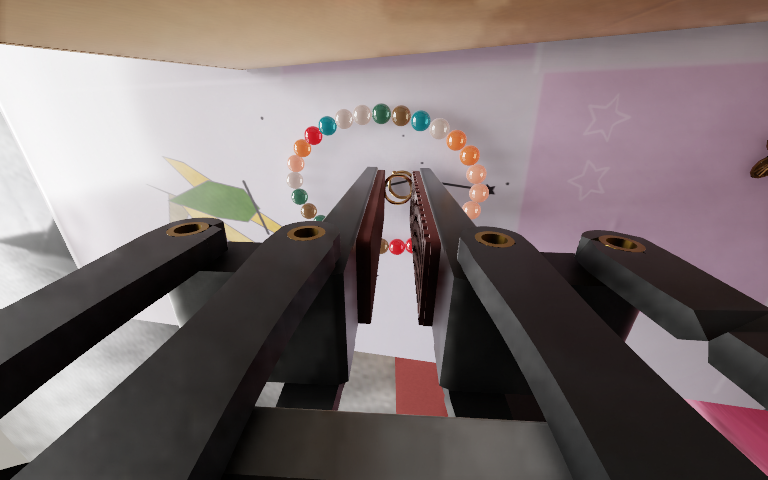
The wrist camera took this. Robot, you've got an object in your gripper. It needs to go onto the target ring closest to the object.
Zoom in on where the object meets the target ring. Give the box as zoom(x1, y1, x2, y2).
zoom(360, 130, 460, 230)
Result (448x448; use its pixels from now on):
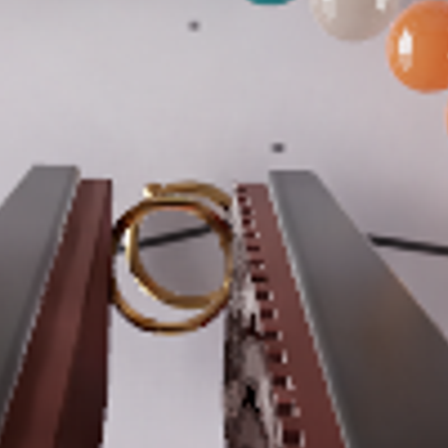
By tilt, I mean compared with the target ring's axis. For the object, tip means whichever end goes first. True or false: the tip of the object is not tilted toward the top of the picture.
True
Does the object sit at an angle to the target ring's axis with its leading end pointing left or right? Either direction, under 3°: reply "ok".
Left
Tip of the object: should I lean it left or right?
Right.
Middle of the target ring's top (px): (184, 245)
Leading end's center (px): (173, 264)
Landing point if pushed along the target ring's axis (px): (186, 245)
